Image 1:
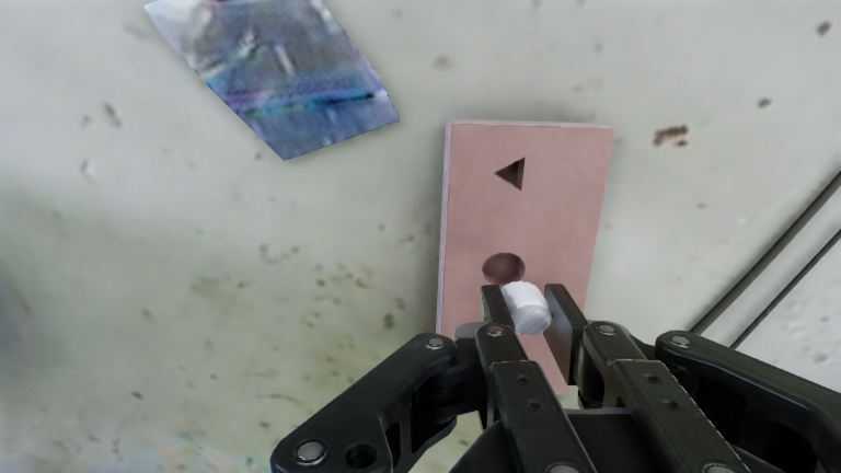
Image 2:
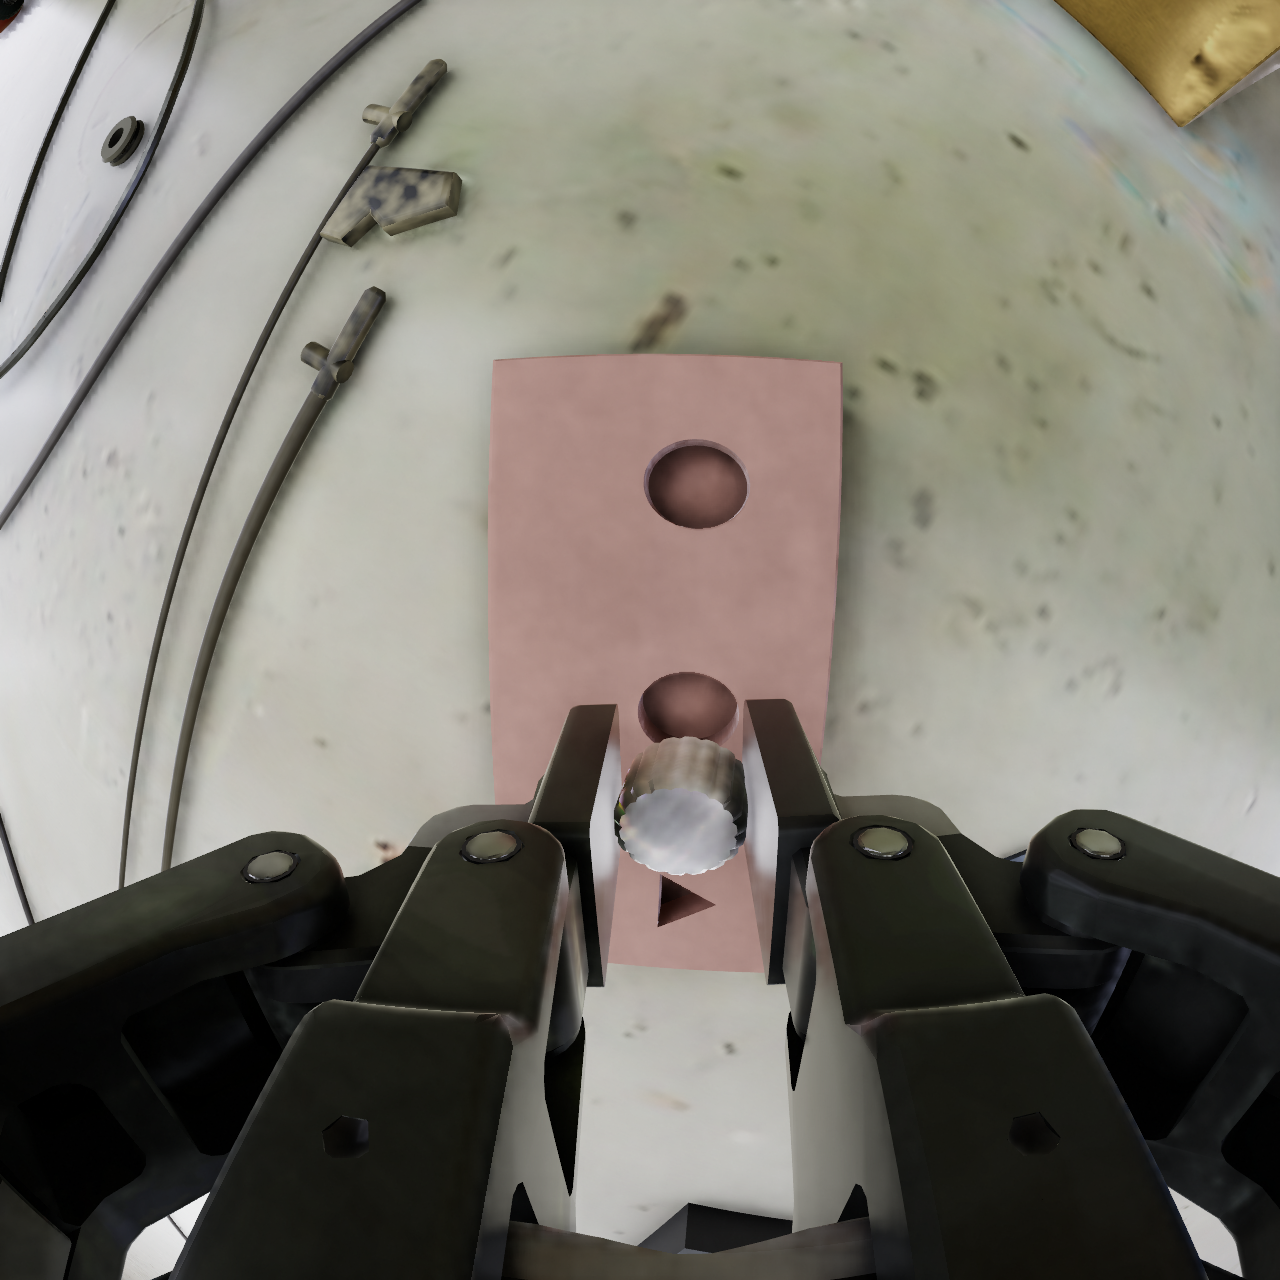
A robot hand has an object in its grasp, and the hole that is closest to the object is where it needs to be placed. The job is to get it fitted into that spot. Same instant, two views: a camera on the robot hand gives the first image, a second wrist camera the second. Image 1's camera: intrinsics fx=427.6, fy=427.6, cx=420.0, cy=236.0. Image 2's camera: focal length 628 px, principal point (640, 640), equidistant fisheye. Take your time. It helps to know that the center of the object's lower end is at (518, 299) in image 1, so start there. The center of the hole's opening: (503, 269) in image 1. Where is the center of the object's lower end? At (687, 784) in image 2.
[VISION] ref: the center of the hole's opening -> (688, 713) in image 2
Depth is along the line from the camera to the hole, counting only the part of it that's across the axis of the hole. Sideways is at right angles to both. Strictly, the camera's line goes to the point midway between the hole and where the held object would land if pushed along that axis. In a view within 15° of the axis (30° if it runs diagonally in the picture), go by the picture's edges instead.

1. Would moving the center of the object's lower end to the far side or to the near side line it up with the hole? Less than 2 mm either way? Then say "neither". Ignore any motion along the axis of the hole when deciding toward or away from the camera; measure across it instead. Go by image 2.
neither

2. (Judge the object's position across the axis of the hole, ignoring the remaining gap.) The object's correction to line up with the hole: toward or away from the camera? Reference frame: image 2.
Toward

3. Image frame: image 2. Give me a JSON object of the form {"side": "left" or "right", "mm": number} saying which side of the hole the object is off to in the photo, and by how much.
{"side": "right", "mm": 1.3}

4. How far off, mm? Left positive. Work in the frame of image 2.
-1.3 mm
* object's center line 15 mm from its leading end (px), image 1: (529, 318)
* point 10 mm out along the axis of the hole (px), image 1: (508, 278)
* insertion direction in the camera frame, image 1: [-0.03, -0.33, 0.94]
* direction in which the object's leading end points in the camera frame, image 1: [-0.05, -0.33, 0.94]
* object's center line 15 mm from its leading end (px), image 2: (680, 830)
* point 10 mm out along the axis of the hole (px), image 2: (686, 729)
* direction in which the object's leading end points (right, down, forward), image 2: [0.13, -0.18, 0.97]
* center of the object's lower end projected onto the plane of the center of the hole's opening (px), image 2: (694, 720)
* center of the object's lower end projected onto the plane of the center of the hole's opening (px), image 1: (501, 267)

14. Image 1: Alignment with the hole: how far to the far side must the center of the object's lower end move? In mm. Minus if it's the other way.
+1.8
